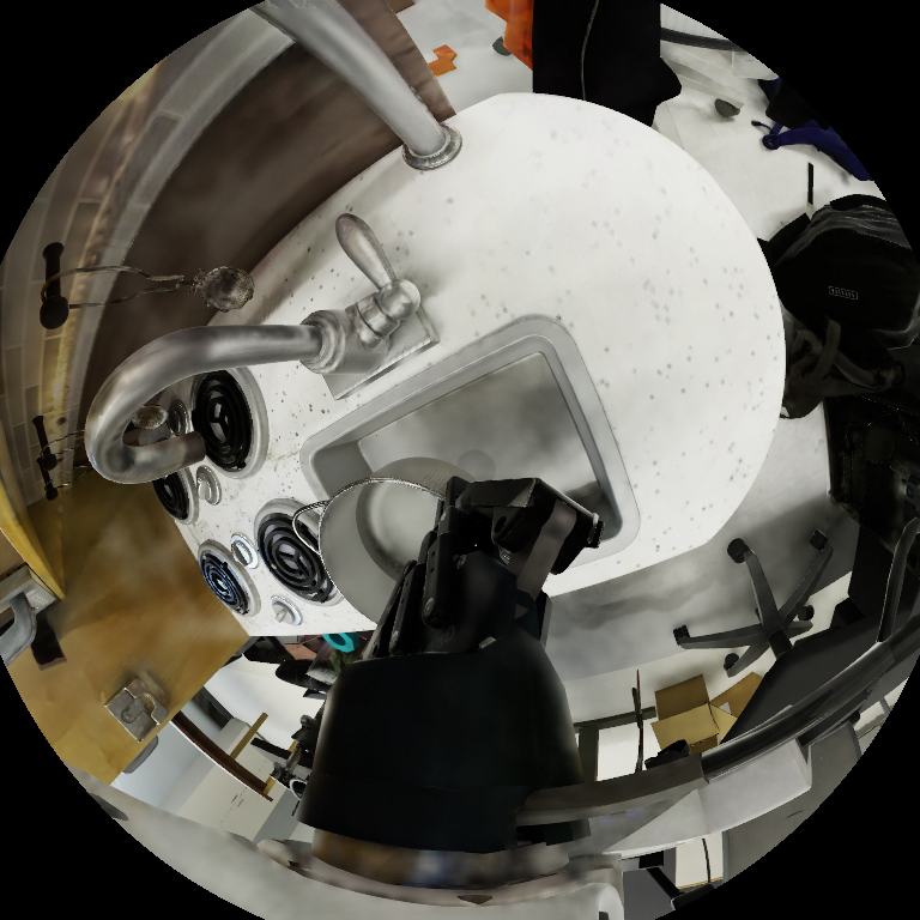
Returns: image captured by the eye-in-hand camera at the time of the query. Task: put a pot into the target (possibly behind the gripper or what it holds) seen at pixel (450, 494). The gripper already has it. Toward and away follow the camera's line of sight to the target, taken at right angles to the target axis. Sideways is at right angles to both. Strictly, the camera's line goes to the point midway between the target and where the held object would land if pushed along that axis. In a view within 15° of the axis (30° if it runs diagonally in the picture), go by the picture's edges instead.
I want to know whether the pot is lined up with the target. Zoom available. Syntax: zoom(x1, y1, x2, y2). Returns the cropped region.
zoom(210, 250, 710, 750)
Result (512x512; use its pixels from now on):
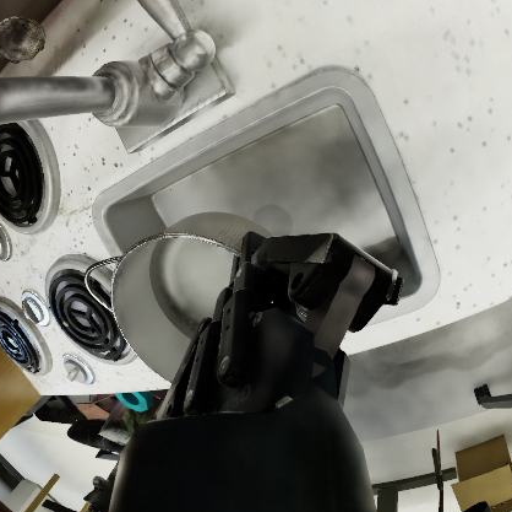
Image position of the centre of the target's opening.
(246, 249)
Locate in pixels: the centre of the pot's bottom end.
(227, 281)
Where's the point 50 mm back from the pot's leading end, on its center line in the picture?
(202, 318)
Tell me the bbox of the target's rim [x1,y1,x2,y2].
[97, 80, 426, 356]
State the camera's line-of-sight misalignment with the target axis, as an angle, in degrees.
30 degrees
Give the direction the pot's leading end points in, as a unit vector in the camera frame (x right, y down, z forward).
[0.25, -0.33, 0.91]
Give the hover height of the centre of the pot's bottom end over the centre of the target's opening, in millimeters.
9 mm
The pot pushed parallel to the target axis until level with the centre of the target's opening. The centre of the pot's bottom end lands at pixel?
(231, 276)
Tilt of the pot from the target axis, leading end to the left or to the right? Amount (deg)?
0 degrees
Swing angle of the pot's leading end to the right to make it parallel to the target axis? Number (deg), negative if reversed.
0
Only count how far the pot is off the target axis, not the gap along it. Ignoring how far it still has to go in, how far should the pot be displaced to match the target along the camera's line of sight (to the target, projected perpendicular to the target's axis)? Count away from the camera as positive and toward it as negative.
-28 mm
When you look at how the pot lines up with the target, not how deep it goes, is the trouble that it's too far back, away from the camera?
Yes
